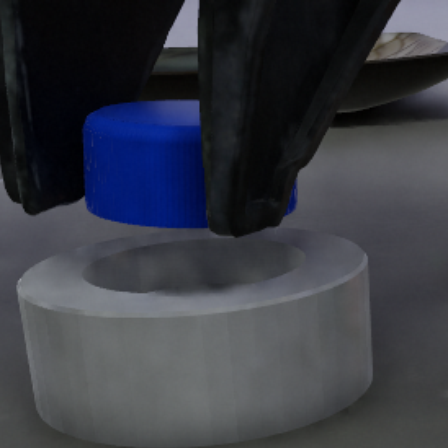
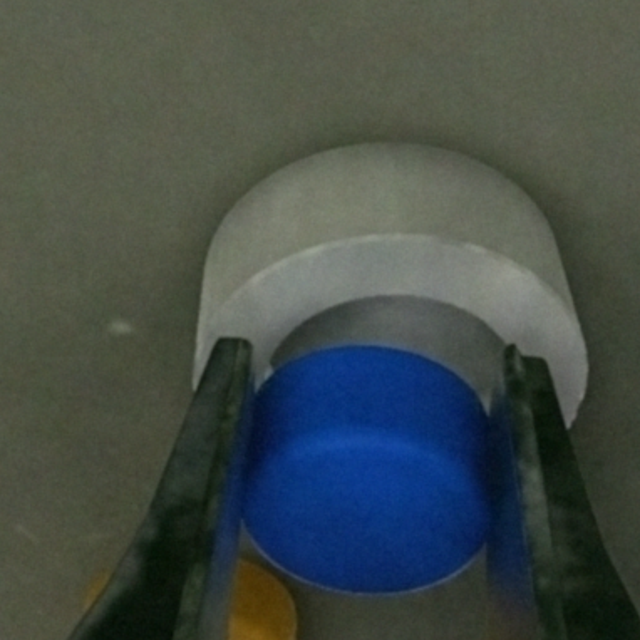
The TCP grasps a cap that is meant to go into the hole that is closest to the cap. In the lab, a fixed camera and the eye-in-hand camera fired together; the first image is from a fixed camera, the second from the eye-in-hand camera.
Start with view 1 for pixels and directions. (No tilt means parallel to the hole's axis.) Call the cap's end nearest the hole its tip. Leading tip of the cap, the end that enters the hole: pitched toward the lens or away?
Away
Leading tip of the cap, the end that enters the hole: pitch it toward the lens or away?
Toward the lens
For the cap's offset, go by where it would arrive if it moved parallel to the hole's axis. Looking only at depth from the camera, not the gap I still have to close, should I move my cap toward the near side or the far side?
Toward the far side.
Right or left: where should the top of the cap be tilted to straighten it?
left
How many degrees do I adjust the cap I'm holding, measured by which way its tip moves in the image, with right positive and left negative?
4°
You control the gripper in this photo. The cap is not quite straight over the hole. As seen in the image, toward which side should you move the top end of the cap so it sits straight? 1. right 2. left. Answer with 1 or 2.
2
